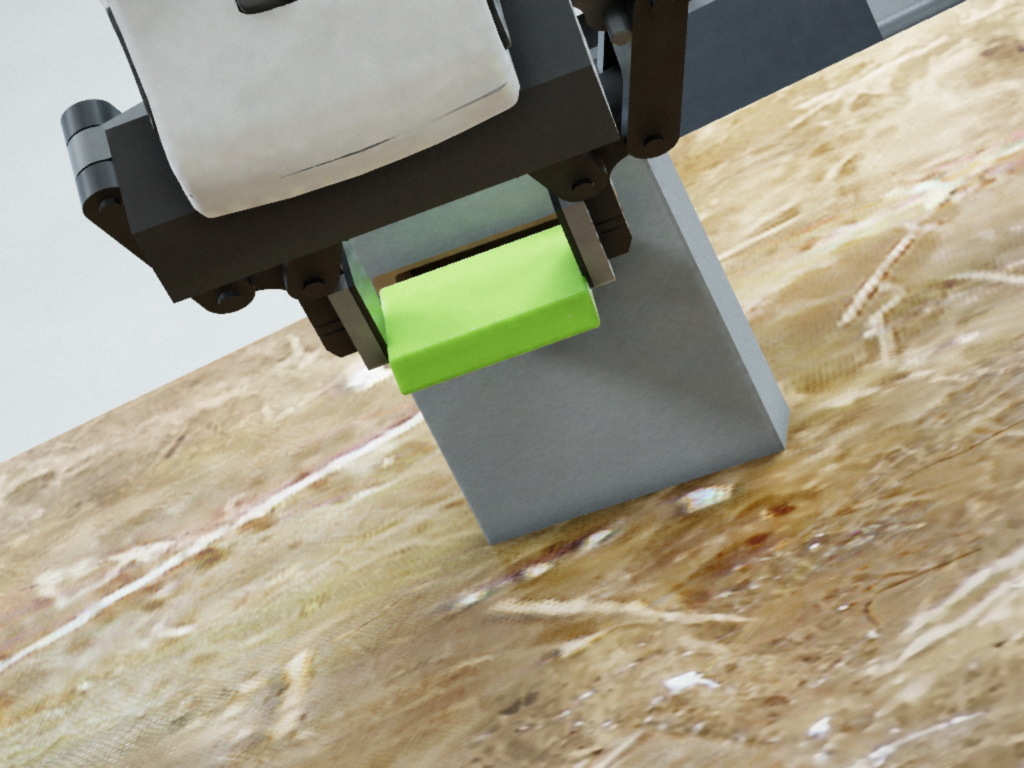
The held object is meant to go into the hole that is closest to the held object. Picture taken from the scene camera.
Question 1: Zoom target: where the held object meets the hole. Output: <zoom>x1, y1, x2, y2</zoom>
<zoom>260, 120, 640, 500</zoom>
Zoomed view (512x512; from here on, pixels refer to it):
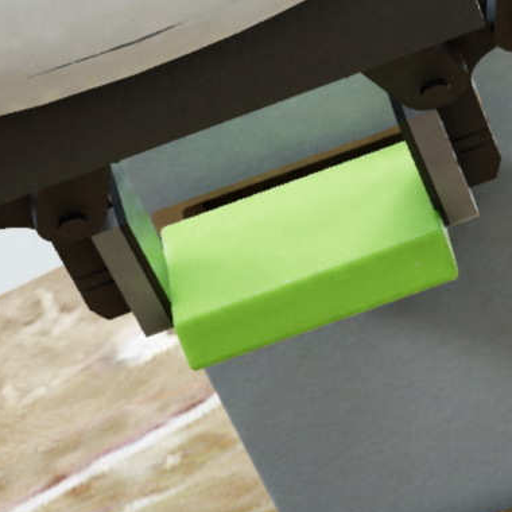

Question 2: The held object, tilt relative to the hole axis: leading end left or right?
left

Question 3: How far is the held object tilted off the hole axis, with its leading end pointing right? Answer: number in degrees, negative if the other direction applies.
-9
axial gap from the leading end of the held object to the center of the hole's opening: 11.6 mm

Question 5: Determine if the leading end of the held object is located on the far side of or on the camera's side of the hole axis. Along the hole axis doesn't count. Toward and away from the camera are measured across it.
camera's side

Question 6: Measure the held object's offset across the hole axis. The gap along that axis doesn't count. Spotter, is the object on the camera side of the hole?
Yes
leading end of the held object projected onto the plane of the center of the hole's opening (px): (305, 175)
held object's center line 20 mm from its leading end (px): (303, 244)

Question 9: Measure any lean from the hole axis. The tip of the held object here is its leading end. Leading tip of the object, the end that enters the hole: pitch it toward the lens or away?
Toward the lens

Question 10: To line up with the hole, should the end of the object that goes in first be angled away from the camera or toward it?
toward
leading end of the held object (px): (297, 205)
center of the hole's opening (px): (320, 193)
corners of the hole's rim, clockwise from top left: (179, 209), (436, 119), (463, 176), (207, 265)
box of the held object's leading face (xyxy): [158, 134, 435, 275]

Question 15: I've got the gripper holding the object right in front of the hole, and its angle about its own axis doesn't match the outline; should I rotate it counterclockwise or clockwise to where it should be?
Rotate it 5° counterclockwise.

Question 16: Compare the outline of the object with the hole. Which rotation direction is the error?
Clockwise
